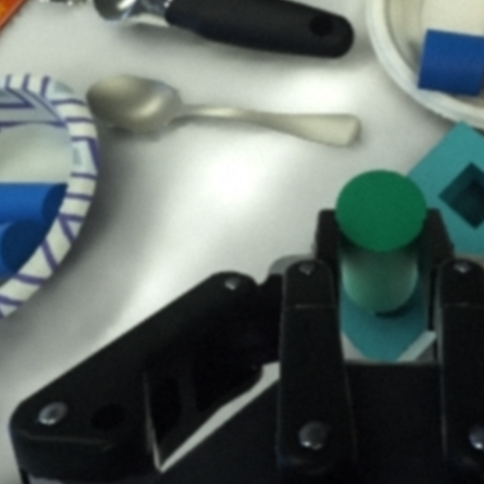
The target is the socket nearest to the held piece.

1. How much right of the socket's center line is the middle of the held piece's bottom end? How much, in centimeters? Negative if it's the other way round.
-0.3
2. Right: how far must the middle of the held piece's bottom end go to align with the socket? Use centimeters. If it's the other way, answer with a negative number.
0.3
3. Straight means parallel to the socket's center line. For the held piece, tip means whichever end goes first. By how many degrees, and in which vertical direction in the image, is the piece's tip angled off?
10° down
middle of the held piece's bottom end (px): (378, 276)
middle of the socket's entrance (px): (389, 280)
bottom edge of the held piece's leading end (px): (380, 312)
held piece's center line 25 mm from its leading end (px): (379, 251)
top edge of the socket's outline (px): (387, 244)
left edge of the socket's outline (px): (353, 282)
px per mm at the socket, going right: 2.5
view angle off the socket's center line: 14°
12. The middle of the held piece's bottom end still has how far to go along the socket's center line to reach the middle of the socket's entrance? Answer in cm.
Can't tell exactly from nearly end-on: roughly 0 to 1.7 cm. A look from the side would settle it.
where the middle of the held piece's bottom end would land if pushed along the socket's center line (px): (382, 279)
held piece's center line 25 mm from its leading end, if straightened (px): (365, 263)
